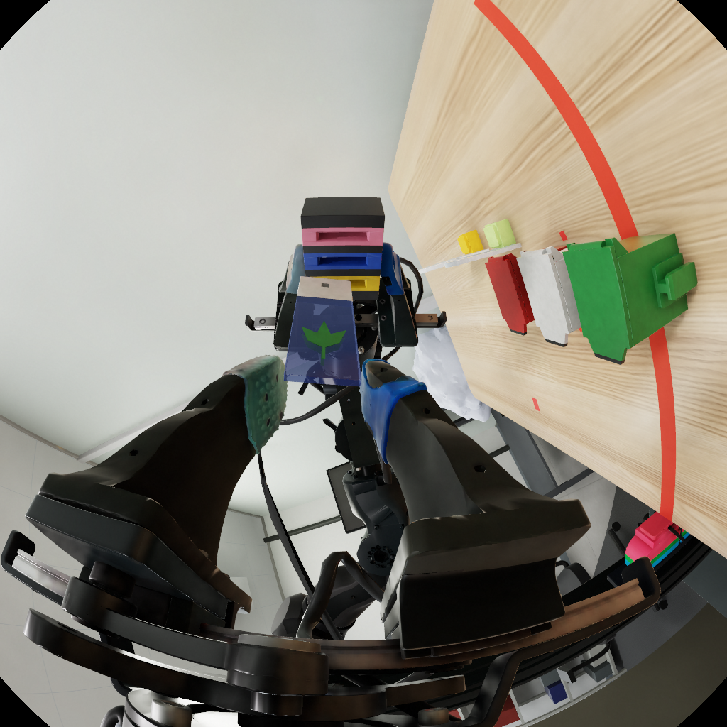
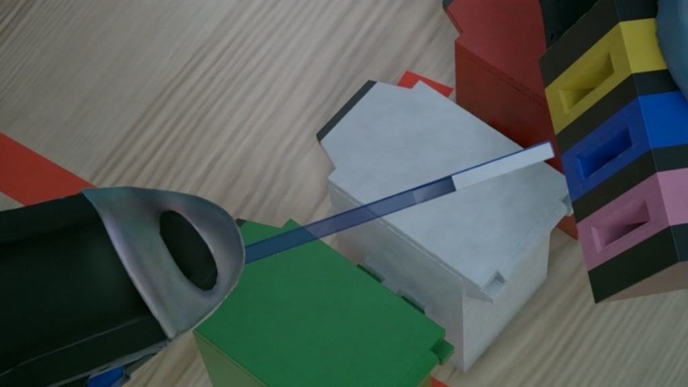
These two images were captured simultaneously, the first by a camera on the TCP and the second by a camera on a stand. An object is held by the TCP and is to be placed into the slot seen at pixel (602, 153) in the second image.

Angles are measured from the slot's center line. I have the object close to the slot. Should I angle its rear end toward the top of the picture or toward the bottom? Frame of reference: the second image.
Top
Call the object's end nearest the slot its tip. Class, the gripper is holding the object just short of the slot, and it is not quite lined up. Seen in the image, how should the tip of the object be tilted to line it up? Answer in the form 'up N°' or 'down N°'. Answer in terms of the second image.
down 10°
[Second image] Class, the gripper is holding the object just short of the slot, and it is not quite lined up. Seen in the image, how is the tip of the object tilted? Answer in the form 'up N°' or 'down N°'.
up 10°
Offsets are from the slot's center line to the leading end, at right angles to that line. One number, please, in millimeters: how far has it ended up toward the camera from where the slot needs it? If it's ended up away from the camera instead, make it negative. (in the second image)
+8.9 mm
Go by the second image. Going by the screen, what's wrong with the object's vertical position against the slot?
It's high
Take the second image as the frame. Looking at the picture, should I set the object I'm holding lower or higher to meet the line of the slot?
lower
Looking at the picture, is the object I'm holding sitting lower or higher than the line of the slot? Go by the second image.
higher
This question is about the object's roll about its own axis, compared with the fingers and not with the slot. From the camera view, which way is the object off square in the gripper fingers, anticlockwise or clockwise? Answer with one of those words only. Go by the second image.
clockwise
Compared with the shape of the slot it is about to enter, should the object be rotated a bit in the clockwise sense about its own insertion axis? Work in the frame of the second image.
No
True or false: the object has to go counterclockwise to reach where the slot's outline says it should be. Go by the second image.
True.
